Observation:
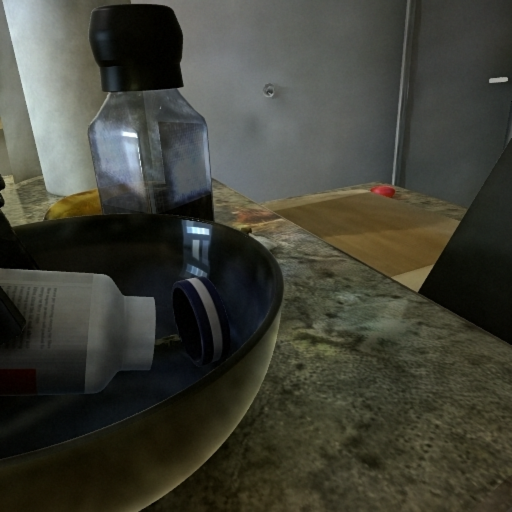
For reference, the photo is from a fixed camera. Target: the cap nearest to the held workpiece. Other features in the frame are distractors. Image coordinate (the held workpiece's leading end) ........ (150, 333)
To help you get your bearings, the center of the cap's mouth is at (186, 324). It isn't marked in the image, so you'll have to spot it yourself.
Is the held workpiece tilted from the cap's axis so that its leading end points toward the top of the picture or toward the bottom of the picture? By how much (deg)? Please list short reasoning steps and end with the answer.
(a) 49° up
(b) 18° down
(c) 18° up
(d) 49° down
Leading end at (150, 333)
30 mm back along its center line: (77, 332)
If it were straight, that would be at (79, 355)
The difference has a component of 22.7 px toward the top of the picture
At about 2.42 px/mm, that's 22.7 / 2.42 = 9.4 mm
Its rear end leans asin(9.4 / 30) = 18° that way, so its leading end points toward the bottom of the picture
Answer: b

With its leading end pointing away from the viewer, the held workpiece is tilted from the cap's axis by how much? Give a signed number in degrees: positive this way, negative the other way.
-4

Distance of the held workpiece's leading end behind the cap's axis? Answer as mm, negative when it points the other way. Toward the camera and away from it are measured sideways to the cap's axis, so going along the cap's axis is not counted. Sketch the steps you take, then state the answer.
Leading end at (150, 333), cap at (186, 324)
Gap along the axis ≈ 15.9 mm
Pushed straight in, it lands at (184, 322)
Its miss has a component of 0.9 px away from the viewer
Scale that way ≈ 0.57 px/mm
Offset = 0.9 / 0.57 = 1.6 mm
Answer: 1.6

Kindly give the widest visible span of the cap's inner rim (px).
77 px

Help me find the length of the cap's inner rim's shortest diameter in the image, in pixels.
20 px

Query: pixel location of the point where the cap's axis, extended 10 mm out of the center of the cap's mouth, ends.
(165, 331)

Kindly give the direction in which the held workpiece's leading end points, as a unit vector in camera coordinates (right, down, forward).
[0.94, 0.07, 0.32]
